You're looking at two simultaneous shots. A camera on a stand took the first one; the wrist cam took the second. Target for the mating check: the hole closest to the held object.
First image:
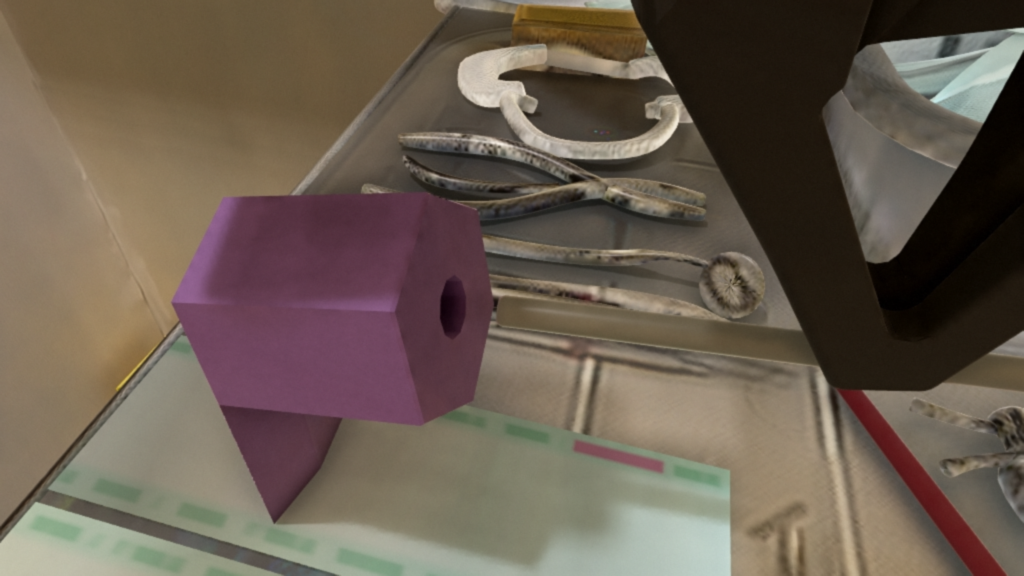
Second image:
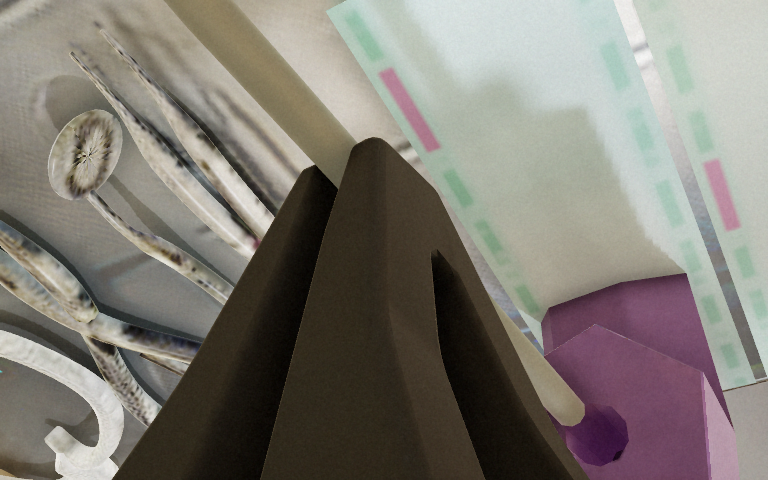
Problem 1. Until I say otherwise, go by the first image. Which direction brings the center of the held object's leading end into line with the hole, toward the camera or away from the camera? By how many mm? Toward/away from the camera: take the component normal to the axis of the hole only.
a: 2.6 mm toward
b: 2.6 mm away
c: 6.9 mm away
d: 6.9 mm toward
a

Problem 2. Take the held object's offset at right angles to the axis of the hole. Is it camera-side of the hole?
No.

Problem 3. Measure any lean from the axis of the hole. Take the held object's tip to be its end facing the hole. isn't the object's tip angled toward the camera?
yes

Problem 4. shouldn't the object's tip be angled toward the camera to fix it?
no

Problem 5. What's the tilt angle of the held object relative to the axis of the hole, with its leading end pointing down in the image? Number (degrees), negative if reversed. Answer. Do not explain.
-5

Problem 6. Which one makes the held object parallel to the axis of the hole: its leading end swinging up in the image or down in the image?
Down
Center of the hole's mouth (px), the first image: [453, 307]
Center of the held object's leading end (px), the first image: [498, 310]
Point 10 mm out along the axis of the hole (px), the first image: [509, 309]
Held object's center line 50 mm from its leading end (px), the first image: [805, 348]
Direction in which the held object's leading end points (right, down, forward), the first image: [-0.98, -0.12, 0.13]
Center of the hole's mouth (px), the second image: [596, 434]
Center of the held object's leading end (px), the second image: [572, 413]
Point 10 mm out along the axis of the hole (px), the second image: [579, 417]
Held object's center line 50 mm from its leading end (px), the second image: [416, 241]
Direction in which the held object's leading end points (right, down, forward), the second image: [0.55, 0.58, 0.60]
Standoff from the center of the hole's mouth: 7.2 mm
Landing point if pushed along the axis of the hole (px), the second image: [584, 425]
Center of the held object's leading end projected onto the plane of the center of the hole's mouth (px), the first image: [459, 308]

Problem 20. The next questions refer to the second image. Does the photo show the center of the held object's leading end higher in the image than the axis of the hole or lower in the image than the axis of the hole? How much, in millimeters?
Higher, 1.8 mm

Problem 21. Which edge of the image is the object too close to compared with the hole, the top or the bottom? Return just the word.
top
